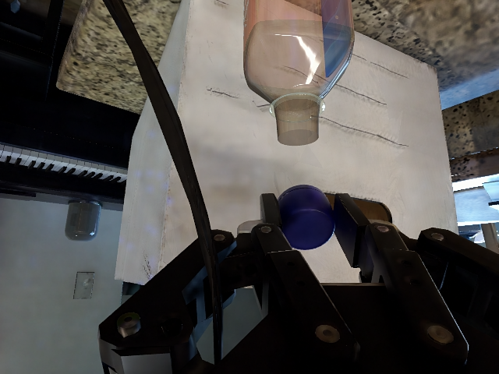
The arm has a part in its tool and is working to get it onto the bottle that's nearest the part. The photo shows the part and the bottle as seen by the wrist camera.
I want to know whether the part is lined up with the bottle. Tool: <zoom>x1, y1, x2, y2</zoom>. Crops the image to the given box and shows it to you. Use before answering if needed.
<zoom>230, 90, 400, 260</zoom>
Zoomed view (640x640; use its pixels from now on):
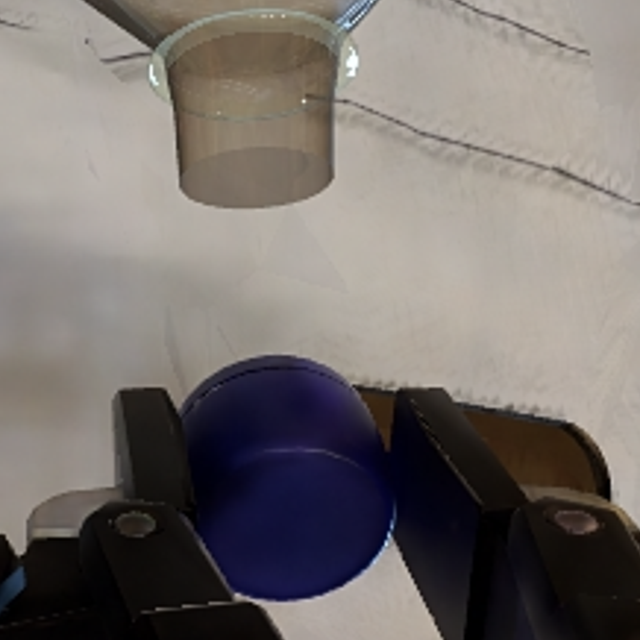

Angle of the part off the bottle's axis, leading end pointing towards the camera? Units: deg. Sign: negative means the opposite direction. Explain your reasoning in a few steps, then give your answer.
If it were straight, the part would be seen about 78° from end-on
It's seen about 36° from end-on
Its tail end leans 78 - 36 = 42° closer to the camera, so its leading end points farther from the camera
Answer: -42

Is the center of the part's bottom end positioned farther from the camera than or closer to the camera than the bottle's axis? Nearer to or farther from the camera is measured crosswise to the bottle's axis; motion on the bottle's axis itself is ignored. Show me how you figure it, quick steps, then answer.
Leading end at [268, 436], bottle at [255, 181]
Gap along the axis ≈ 37.0 mm
Pushed straight on, it lands at [260, 208]
Its miss has a component of 28.0 px farther from the camera
Scale that way ≈ 2.57 px/mm
Offset = 28.0 / 2.57 = 10.9 mm
Answer: farther

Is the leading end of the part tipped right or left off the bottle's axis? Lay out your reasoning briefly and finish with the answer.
Leading end at [268, 436]
20 mm back along its center line: [289, 520]
If it were straight, that would be at [273, 570]
The difference has a component of 16.7 px right
At about 7.17 px/mm, that's 16.7 / 7.17 = 2.3 mm
Its tail end leans asin(2.3 / 20) = 7° that way, so its leading end points left
Answer: left

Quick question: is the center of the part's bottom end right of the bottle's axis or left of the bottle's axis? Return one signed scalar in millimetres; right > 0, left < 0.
+0.5
